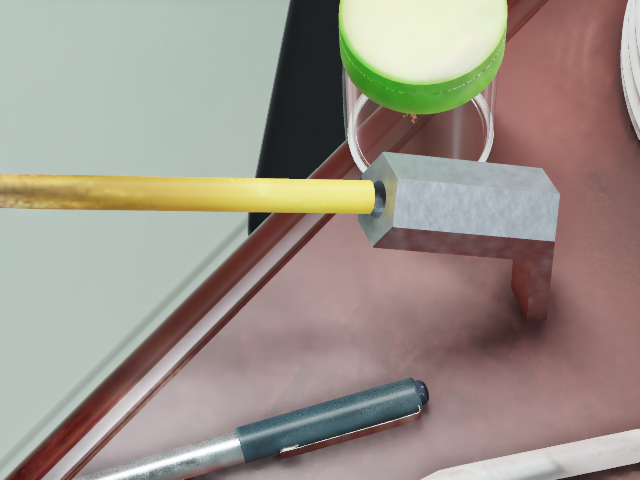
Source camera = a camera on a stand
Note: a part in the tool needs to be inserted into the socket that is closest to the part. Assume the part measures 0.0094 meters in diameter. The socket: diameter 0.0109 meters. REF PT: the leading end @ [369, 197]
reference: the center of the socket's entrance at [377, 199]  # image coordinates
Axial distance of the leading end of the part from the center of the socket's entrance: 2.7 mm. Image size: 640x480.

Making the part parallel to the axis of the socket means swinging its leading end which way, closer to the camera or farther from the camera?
farther
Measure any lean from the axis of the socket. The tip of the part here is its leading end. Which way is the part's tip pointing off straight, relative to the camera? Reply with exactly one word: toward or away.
toward
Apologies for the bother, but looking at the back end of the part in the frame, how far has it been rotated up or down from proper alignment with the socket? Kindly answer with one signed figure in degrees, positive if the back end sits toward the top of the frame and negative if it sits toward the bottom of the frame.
-4°
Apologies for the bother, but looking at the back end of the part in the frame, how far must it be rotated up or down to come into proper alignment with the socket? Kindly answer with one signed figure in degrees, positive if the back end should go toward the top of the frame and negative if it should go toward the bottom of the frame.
+4°
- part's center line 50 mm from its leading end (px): [197, 194]
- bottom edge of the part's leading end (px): [368, 213]
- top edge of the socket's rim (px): [379, 180]
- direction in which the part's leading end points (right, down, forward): [0.95, 0.01, 0.31]
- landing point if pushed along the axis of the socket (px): [377, 197]
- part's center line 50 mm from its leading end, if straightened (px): [204, 181]
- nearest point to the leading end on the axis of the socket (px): [368, 198]
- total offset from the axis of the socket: 0.6 mm
